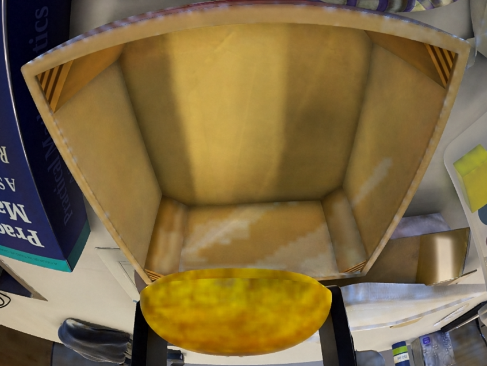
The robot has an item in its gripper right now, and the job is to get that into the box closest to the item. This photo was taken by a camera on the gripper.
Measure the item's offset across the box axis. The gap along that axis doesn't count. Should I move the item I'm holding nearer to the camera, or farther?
I should move it nearer.

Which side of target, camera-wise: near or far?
Far.

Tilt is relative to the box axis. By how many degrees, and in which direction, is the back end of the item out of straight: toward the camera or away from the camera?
11.0°, away from the camera

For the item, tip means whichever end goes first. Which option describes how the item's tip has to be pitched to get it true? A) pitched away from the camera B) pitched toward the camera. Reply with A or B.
A

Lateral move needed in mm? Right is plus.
7.9 mm
